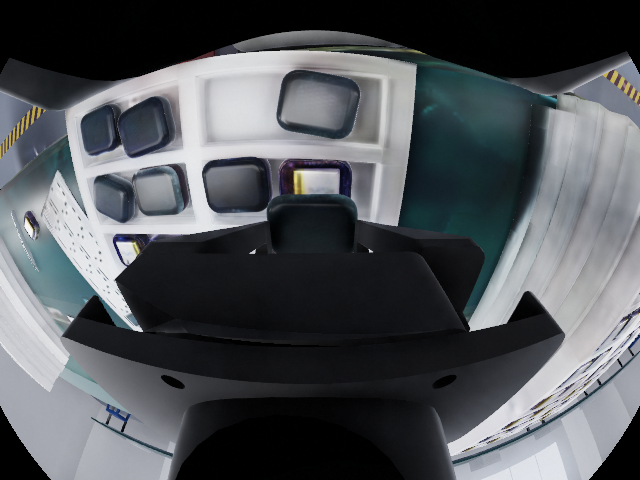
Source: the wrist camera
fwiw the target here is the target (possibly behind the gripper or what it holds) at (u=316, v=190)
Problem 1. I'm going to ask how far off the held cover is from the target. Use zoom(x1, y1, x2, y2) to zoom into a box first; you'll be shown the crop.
zoom(240, 130, 400, 290)
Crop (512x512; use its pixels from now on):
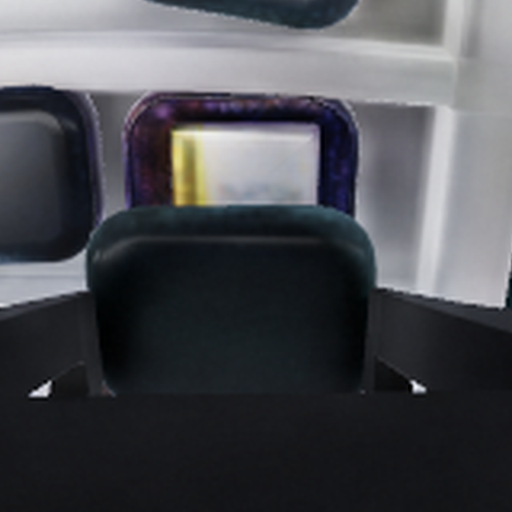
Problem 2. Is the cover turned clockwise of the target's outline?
No.
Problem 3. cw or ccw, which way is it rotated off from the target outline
ccw
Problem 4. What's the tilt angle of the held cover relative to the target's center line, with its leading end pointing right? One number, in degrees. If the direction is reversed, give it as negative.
1
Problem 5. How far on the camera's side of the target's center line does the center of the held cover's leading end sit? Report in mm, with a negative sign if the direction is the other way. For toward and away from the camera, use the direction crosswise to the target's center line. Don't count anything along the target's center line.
-8.5
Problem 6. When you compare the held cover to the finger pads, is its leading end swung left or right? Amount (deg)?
Can't tell exactly from this view: probably between 7 degrees left and 22 degrees right. I'd look again from closer, or from another side.
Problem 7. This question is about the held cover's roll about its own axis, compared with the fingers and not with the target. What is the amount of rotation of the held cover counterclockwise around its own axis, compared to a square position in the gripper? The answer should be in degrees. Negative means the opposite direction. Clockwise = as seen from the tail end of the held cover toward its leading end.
1
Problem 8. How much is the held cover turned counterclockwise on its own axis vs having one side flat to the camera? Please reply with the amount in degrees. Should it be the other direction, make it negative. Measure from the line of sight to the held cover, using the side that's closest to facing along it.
9
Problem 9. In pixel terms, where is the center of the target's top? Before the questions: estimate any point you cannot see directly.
(244, 192)
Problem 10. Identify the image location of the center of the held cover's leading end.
(231, 316)
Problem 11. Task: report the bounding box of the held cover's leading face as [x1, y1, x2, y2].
[77, 204, 380, 413]
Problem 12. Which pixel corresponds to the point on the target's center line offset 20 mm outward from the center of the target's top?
(241, 230)
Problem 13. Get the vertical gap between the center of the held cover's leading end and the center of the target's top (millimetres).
36.0 mm
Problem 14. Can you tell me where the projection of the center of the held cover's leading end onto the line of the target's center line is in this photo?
(237, 269)
